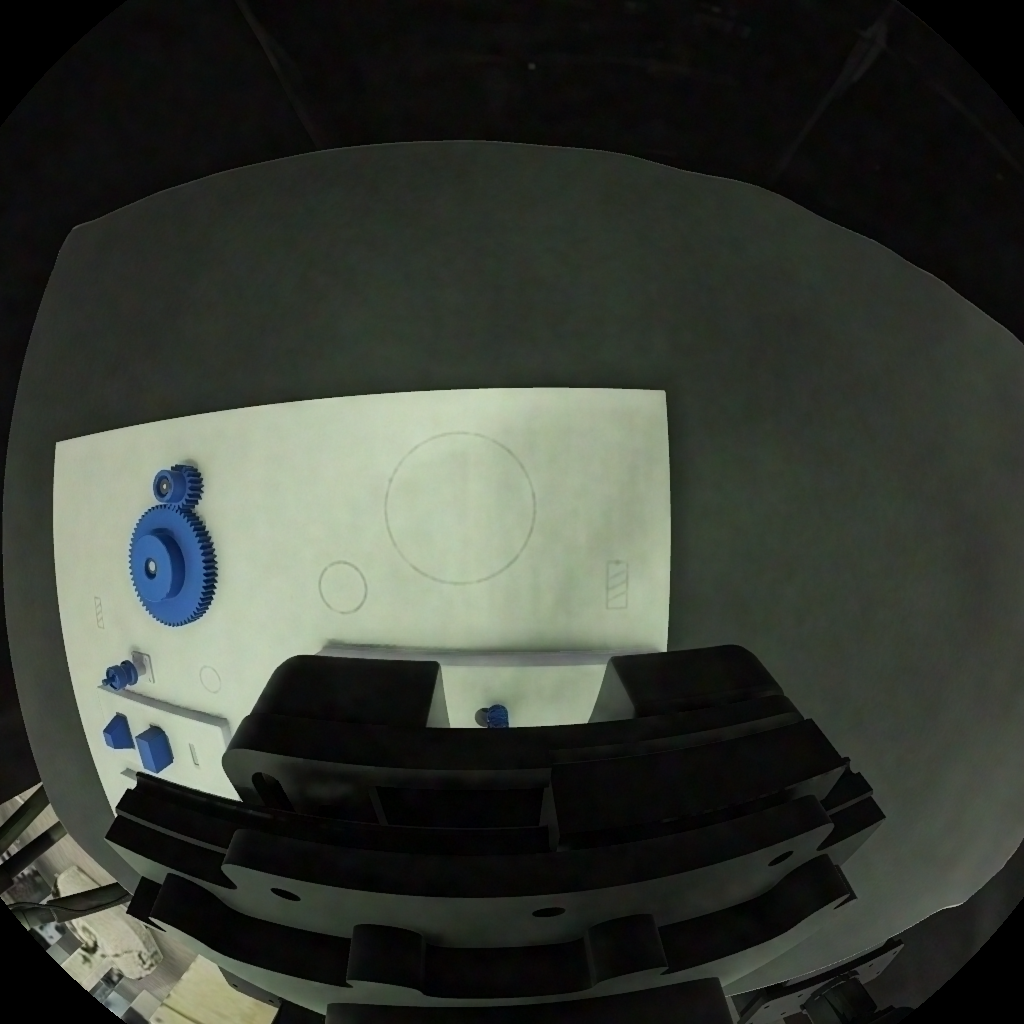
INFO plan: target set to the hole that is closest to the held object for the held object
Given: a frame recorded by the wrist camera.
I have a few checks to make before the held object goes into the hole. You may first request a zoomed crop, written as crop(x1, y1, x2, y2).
crop(430, 670, 530, 770)
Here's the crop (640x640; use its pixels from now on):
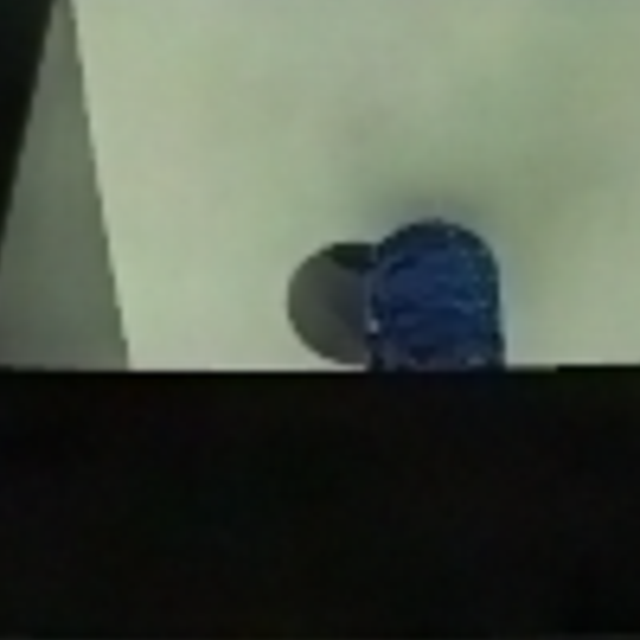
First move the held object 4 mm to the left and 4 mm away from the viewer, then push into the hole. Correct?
Not yet. Swing the held object's back end 5.3 degrees to the left and 4.7 degrees toward the viewer, pivoting on its leading end. Then make that move, and guide it straight in.
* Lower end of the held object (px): (430, 271)
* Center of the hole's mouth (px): (357, 306)
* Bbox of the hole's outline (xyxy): [287, 244, 429, 366]
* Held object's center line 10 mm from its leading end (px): (434, 356)
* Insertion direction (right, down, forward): [0.03, 0.00, 1.00]
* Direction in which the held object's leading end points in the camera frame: [-0.05, -0.09, 0.99]
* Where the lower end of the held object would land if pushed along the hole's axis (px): (431, 261)
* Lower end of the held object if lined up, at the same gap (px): (355, 316)
